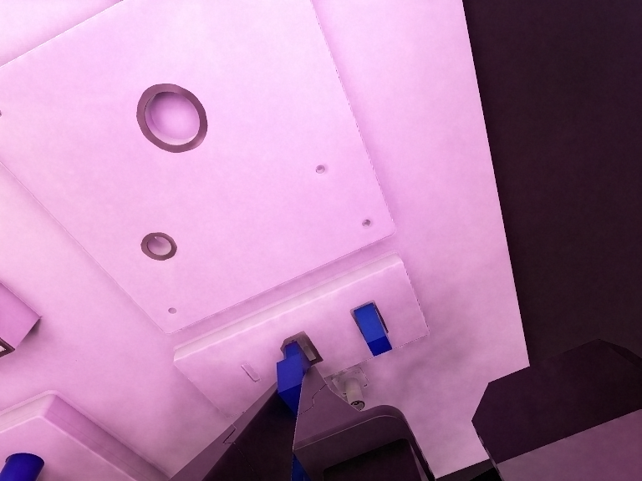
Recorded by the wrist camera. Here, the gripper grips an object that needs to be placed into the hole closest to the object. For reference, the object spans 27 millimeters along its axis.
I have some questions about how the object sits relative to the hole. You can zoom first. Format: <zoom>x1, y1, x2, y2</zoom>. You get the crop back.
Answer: <zoom>220, 310, 320, 410</zoom>
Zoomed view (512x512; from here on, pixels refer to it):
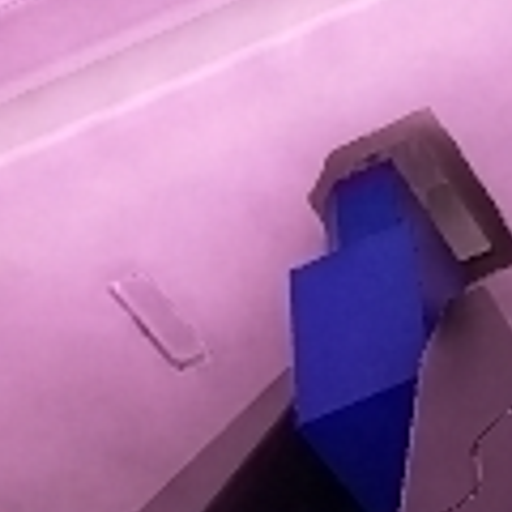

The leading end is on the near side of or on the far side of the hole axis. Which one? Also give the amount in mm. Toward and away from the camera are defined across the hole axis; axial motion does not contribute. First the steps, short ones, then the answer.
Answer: Leading end at [389, 228], hole at [411, 215]
Gap along the axis ≈ 0.7 mm
Pushed straight in, it lands at [389, 222]
Its miss has a component of 3.9 px to the far side
Scale that way ≈ 7.45 px/mm
Offset = 3.9 / 7.45 = 0.5 mm
So: far side, 0.5 mm

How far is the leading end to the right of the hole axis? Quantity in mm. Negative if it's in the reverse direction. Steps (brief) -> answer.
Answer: Leading end at [389, 228], hole at [411, 215]
Gap along the axis ≈ 0.7 mm
Pushed straight in, it lands at [389, 222]
Its miss has a component of 22.7 px left
Scale that way ≈ 10.47 px/mm
Offset = 22.7 / 10.47 = 2.2 mm
So: -2.2

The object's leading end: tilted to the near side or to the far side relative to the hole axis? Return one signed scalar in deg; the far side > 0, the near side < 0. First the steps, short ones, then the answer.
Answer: Leading end at [389, 228]
20 mm back along its center line: [409, 403]
If it were straight, that would be at [408, 403]
The difference has a component of 0.2 px to the near side
At about 7.7 px/mm, that's 0.2 / 7.7 = 0.0 mm
Its rear end leans asin(0.0 / 20) = 0° that way
So: 0

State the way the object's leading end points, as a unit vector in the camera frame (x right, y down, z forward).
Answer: [-0.14, -0.49, 0.86]
